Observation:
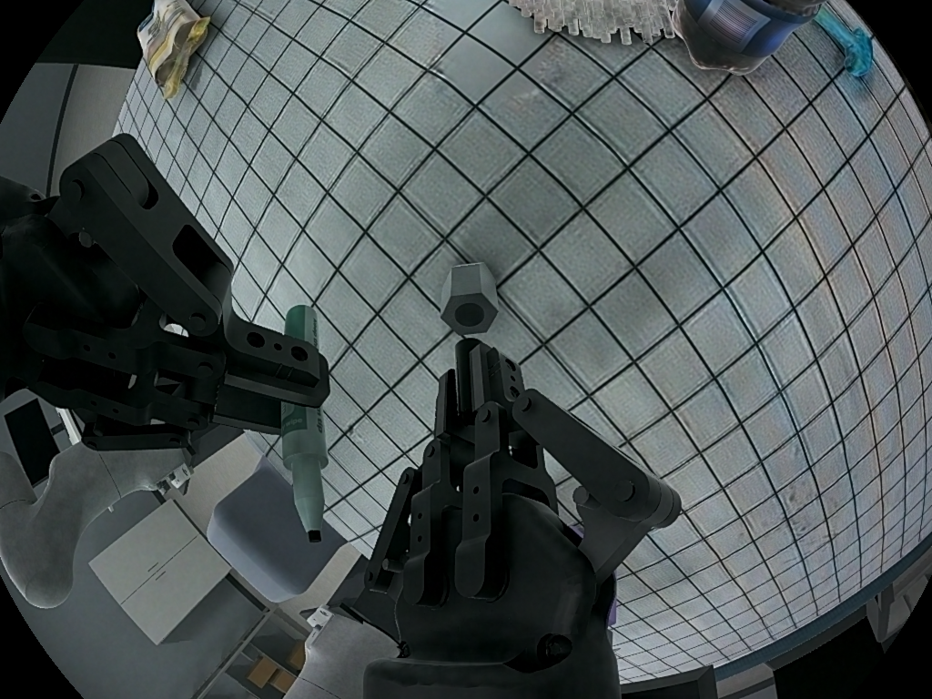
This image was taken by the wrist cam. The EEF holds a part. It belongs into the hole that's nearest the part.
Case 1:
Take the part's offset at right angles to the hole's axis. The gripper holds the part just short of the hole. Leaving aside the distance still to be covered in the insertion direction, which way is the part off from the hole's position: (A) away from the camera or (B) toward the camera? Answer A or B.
A

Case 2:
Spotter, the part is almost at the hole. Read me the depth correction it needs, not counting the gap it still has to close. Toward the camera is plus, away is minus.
+2.3 mm
